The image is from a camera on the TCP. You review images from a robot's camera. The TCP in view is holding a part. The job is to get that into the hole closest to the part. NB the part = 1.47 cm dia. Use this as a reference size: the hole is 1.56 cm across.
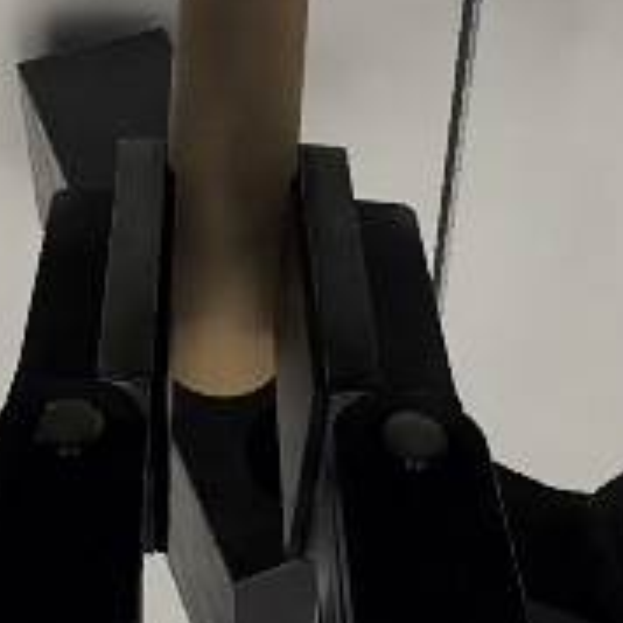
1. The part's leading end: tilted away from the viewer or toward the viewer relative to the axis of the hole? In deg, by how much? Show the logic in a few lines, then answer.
If it were straight, the part would be seen about 38° from end-on
It's seen about 43° from end-on
Its tail end leans 43 - 38 = 5° away from the viewer, so its leading end points toward the viewer
Final answer: 5° toward
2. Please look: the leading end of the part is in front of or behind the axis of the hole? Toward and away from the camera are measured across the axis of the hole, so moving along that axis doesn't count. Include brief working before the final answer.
Leading end at (220, 346), hole at (304, 451)
Gap along the axis ≈ 26.6 mm
Pushed straight in, it lands at (223, 480)
Its miss has a component of 31.6 px toward the viewer
Scale that way ≈ 6.94 px/mm
Offset = 31.6 / 6.94 = 4.6 mm
Final answer: In front
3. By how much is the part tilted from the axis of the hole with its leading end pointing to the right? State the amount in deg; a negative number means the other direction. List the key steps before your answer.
Leading end at (220, 346)
30 mm back along its center line: (233, 141)
If it were straight, that would be at (214, 157)
The difference has a component of 18.2 px to the right
At about 9.56 px/mm, that's 18.2 / 9.56 = 1.9 mm
Its tail end leans asin(1.9 / 30) = 4° that way, so its leading end points to the left
Final answer: -4
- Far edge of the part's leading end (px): (221, 300)
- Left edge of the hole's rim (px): (244, 449)
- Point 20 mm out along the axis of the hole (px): (307, 352)
